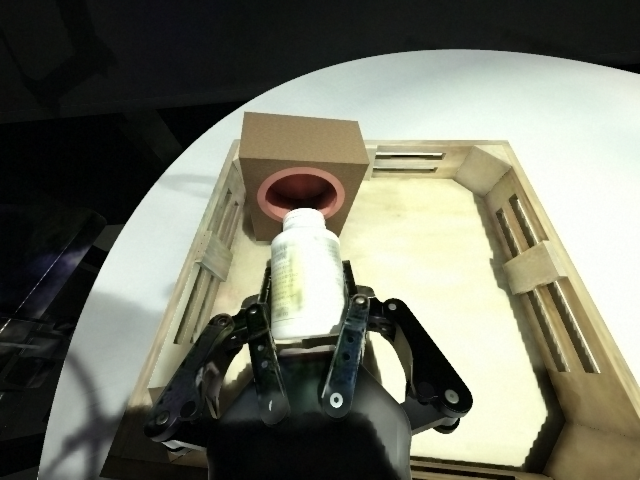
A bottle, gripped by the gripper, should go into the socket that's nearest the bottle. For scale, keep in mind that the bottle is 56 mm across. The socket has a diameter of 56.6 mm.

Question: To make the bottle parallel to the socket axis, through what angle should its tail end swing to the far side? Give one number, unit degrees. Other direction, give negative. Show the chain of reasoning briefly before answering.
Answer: If it were straight, the bottle would be seen about 55° from end-on
It's seen about 59° from end-on
Its tail end leans 59 - 55 = 4° to the far side, so its leading end points to the near side
Answer: -4

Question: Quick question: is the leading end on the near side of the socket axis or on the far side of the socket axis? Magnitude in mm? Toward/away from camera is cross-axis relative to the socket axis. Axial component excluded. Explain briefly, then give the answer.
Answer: Leading end at (303, 219), socket at (301, 200)
Gap along the axis ≈ 2.5 mm
Pushed straight in, it lands at (303, 216)
Its miss has a component of 16.0 px to the far side
Scale that way ≈ 0.74 px/mm
Offset = 16.0 / 0.74 = 21.6 mm
Answer: far side, 21.6 mm
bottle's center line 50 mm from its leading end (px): (307, 274)
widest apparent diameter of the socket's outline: 72 px
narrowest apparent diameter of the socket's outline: 47 px
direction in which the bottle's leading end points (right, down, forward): [-0.09, -0.90, 0.43]
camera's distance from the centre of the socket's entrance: 17.9 cm
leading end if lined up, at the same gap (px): (302, 203)
